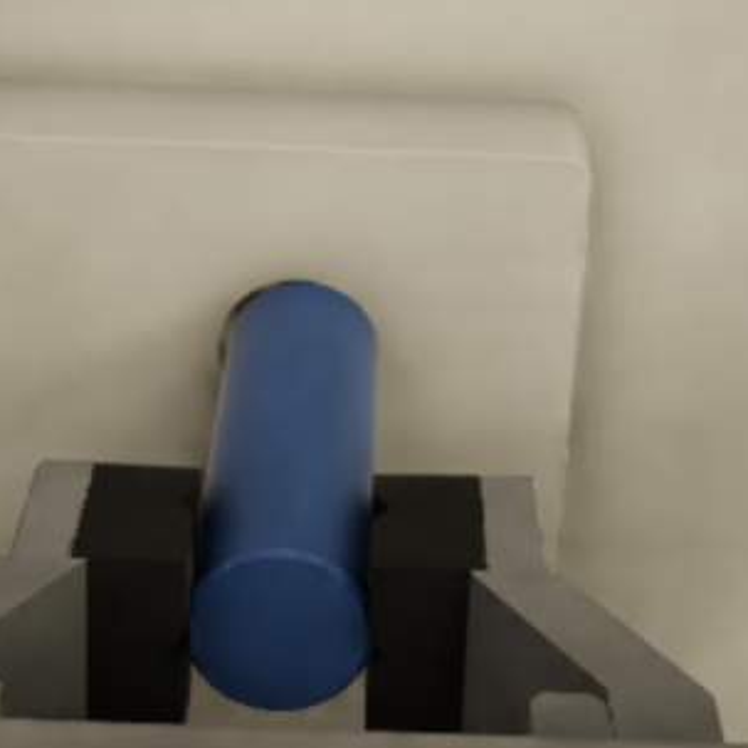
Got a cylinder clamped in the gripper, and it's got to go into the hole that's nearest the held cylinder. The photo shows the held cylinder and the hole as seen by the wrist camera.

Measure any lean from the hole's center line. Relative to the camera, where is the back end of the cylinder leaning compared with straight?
Toward the camera
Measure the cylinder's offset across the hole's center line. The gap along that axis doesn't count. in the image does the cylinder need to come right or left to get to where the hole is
left
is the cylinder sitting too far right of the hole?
yes
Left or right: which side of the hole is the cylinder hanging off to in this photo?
right
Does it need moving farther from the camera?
Yes.
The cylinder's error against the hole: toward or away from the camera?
Toward
